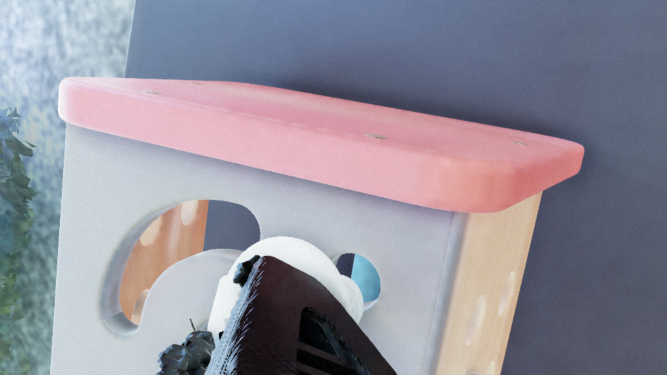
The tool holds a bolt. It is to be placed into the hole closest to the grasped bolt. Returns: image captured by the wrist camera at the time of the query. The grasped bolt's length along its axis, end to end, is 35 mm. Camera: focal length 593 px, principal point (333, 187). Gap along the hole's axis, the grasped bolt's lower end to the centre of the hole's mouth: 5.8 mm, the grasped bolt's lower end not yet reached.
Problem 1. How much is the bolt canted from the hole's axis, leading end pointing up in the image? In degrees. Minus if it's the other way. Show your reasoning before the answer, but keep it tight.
Leading end at (342, 302)
10 mm back along its center line: (320, 307)
If it were straight, that would be at (326, 315)
The difference has a component of 7.3 px up in the image
At about 4.14 px/mm, that's 7.3 / 4.14 = 1.8 mm
Its tail end leans asin(1.8 / 10) = 10° that way, so its leading end points down in the image
So: -10
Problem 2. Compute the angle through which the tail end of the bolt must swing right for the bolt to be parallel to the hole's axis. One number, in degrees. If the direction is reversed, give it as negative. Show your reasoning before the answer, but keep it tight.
Leading end at (342, 302)
10 mm back along its center line: (320, 307)
If it were straight, that would be at (326, 315)
The difference has a component of 7.3 px left
At about 3.99 px/mm, that's 7.3 / 3.99 = 1.8 mm
Its tail end leans asin(1.8 / 10) = 10° that way, so its leading end points right
So: 10
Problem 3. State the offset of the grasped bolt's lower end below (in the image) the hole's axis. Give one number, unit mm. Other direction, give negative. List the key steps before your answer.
Leading end at (342, 302), hole at (350, 283)
Gap along the axis ≈ 5.8 mm
Pushed straight in, it lands at (350, 296)
Its miss has a component of 12.6 px down in the image
Scale that way ≈ 3.78 px/mm
Offset = 12.6 / 3.78 = 3.3 mm
So: 3.3
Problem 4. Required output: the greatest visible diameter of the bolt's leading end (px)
56 px
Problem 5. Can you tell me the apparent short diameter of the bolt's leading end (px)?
46 px
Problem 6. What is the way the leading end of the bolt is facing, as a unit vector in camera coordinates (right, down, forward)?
[0.54, 0.06, 0.84]
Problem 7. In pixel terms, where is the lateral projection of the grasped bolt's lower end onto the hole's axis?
(342, 289)
